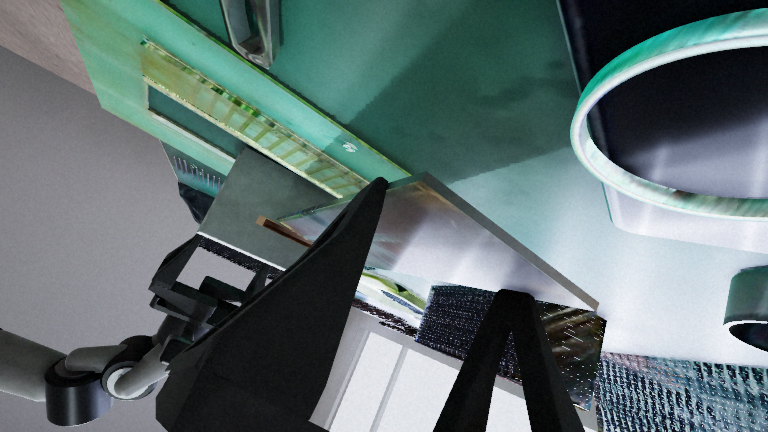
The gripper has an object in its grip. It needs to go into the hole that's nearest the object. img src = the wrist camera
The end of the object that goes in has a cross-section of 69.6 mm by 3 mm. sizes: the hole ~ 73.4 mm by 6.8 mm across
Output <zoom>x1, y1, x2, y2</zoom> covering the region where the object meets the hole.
<zoom>160, 92, 500, 432</zoom>
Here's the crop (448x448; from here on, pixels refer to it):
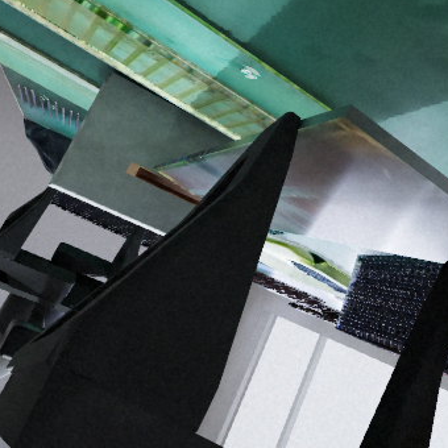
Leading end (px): [199, 195]
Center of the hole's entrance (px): [187, 195]
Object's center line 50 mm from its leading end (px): [217, 195]
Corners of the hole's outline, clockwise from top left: [139, 166], [234, 212], [230, 221], [135, 176]
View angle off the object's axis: 12°
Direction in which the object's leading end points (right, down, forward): [-0.38, 0.05, 0.92]
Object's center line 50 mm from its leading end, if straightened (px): [225, 194]
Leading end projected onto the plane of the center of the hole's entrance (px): [195, 195]

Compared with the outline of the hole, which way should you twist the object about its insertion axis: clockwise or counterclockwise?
Twist it counterclockwise.

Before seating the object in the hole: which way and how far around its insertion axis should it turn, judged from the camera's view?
counterclockwise 7°

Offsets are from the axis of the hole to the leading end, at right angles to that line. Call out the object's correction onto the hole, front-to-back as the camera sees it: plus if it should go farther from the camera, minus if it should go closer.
-5.8 mm

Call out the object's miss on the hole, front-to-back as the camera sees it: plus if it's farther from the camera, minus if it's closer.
+5.8 mm

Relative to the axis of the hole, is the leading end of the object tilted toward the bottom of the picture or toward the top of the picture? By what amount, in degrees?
Up, 1°

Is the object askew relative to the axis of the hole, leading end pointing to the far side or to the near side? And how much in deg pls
Far side, 5°
